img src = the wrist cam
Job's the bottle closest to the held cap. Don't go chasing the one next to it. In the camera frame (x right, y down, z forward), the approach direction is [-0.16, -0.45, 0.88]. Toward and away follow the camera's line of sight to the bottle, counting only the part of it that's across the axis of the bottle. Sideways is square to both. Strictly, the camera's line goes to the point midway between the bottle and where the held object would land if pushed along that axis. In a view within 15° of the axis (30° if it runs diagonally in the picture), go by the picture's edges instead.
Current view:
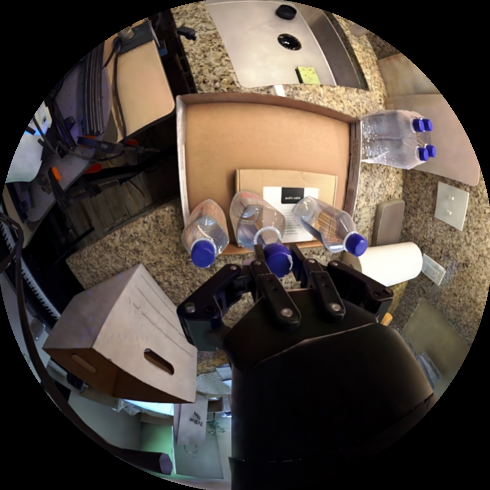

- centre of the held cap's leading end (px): [274, 255]
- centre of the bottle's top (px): [272, 247]
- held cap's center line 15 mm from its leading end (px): [277, 262]
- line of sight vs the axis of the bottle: 33.2 deg
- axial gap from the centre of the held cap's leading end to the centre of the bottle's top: 13.0 mm
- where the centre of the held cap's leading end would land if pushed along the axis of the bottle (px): [270, 249]
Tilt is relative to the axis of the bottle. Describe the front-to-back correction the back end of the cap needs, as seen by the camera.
Leaning away from the camera
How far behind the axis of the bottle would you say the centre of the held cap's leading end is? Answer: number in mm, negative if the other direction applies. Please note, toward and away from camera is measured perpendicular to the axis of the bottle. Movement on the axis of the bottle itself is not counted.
1.4
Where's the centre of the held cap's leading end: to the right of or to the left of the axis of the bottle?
left
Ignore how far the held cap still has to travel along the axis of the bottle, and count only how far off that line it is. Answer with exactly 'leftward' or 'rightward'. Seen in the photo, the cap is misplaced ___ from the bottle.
leftward
